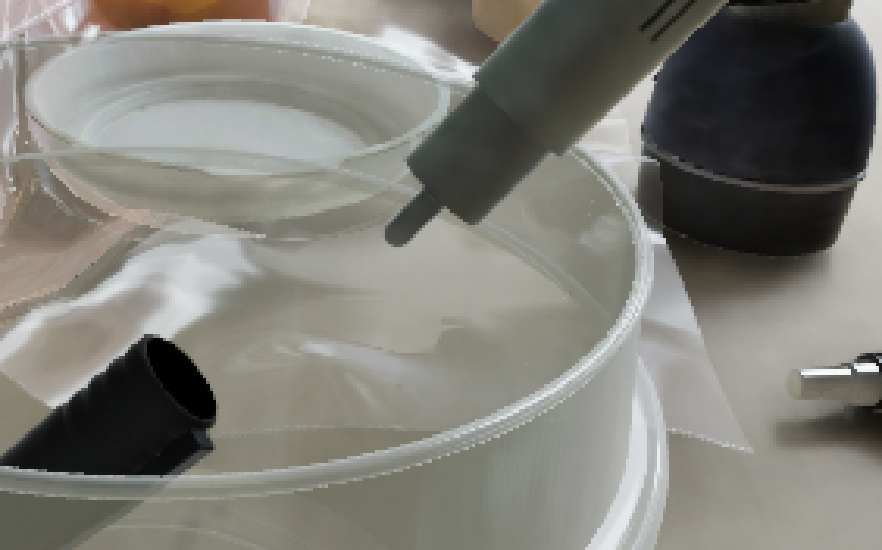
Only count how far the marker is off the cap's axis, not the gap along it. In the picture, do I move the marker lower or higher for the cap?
Move it higher in the picture.
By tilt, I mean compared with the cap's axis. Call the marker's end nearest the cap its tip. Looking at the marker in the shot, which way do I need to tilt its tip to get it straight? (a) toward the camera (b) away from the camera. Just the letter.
a
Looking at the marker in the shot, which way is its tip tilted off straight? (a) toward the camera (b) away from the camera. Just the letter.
b
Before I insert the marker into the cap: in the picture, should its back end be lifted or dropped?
Dropped
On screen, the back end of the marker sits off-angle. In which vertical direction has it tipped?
Up
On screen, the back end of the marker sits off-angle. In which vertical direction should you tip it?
Down
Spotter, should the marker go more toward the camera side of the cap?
No
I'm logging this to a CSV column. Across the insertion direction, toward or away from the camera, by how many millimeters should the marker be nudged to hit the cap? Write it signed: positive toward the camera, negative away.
-7.4
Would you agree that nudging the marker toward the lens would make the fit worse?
Yes
